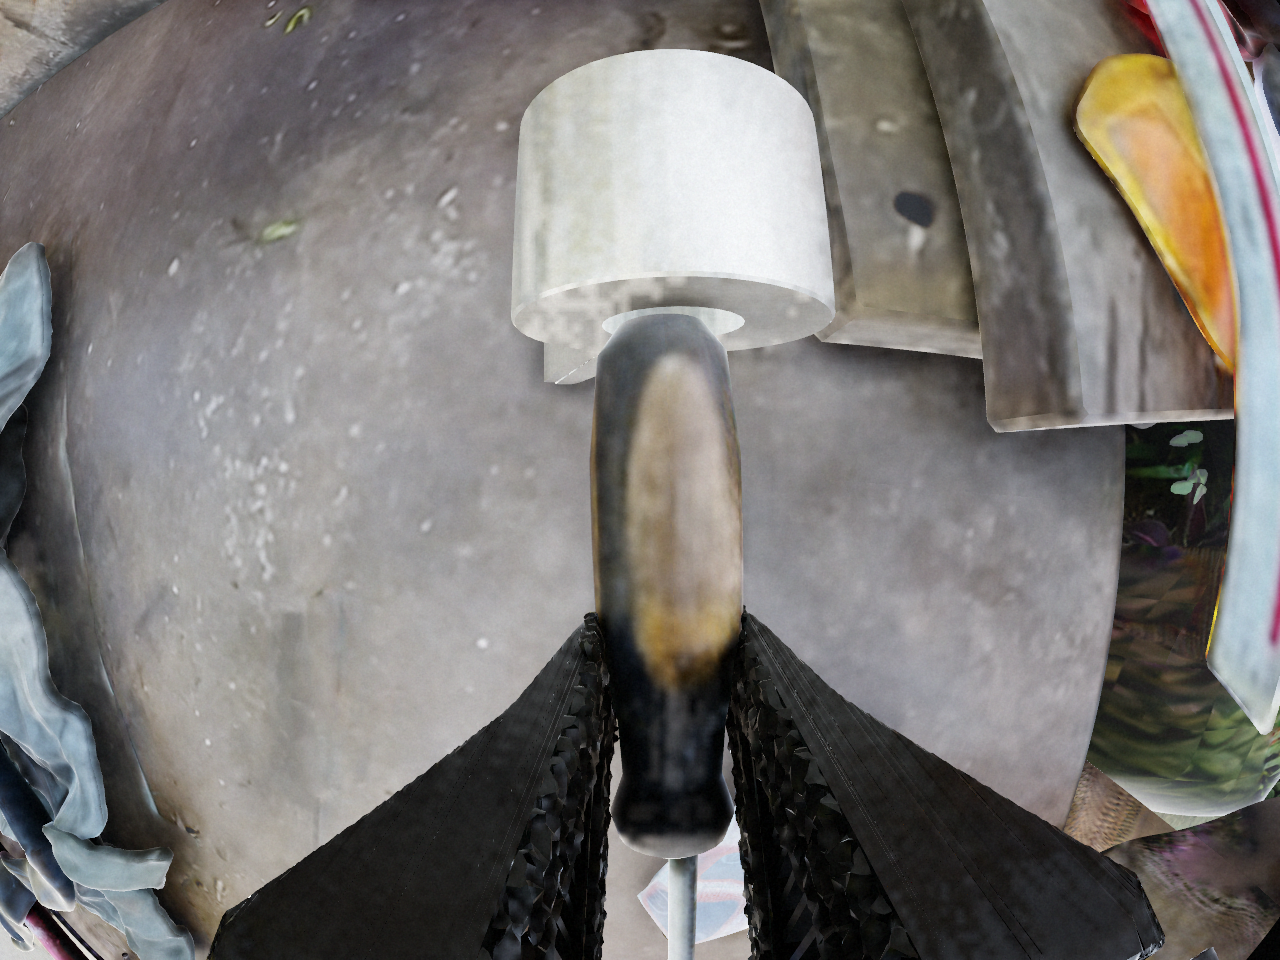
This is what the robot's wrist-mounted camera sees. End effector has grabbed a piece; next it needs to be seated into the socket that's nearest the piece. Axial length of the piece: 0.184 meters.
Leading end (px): (661, 323)
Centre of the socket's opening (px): (673, 325)
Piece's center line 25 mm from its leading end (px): (665, 473)
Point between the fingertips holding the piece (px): (668, 640)
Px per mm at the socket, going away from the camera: 1.3
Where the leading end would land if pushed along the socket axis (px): (661, 310)
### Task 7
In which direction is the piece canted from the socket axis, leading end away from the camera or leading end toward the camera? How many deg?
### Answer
Away, 6.1 deg
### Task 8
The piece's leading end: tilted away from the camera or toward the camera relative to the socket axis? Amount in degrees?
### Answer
Away, 6.1 deg
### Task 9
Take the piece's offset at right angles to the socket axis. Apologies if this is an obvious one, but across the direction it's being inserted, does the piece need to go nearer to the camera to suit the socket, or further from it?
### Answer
further
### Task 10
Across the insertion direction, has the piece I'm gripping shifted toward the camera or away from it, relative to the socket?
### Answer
It has shifted toward the camera.
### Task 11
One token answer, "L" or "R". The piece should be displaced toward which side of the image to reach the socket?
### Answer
R
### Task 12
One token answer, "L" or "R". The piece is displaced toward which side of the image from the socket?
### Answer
L
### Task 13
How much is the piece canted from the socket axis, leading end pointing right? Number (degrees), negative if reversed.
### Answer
-0.7
